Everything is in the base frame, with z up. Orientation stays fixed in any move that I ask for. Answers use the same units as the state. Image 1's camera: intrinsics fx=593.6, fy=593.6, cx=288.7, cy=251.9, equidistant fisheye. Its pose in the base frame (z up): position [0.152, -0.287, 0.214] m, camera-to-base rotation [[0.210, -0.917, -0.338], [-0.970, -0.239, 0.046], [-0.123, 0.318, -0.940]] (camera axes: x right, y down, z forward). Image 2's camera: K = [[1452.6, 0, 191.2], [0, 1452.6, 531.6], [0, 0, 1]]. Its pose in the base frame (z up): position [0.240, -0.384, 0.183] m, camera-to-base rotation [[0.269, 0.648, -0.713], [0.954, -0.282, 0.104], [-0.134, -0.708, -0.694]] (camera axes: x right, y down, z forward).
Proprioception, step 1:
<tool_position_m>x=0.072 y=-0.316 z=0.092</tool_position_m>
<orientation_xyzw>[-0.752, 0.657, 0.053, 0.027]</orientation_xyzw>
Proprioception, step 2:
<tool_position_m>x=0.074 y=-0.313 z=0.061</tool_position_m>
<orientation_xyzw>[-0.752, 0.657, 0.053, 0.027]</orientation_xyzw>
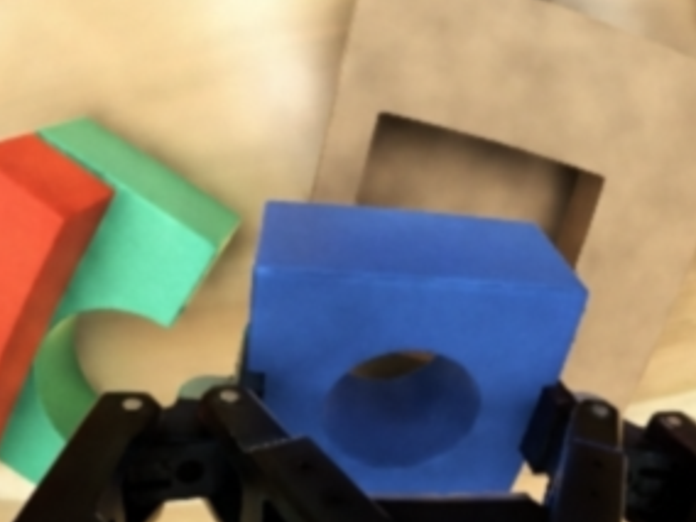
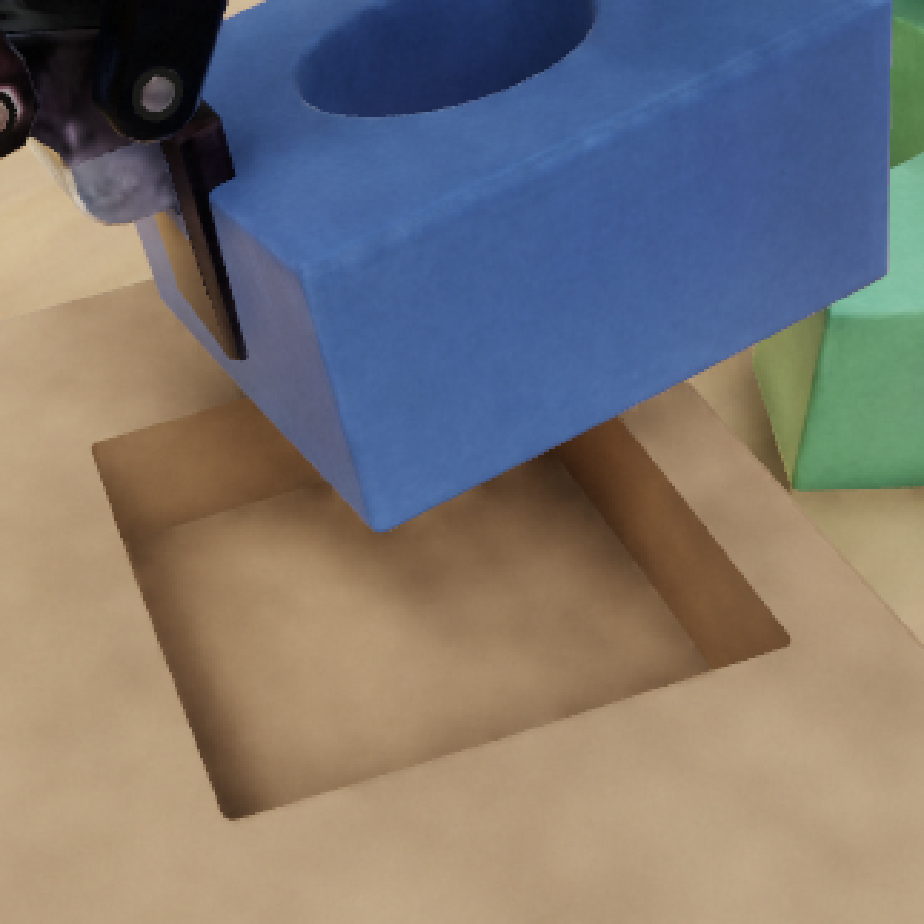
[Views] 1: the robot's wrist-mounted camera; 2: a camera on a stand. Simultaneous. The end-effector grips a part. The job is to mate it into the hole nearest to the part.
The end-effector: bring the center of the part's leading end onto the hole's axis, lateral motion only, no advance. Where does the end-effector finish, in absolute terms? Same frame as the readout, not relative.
x=0.094 y=-0.334 z=0.061
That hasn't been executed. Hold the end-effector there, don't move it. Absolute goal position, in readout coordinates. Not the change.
x=0.074 y=-0.313 z=0.061
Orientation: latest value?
[-0.752, 0.657, 0.053, 0.027]
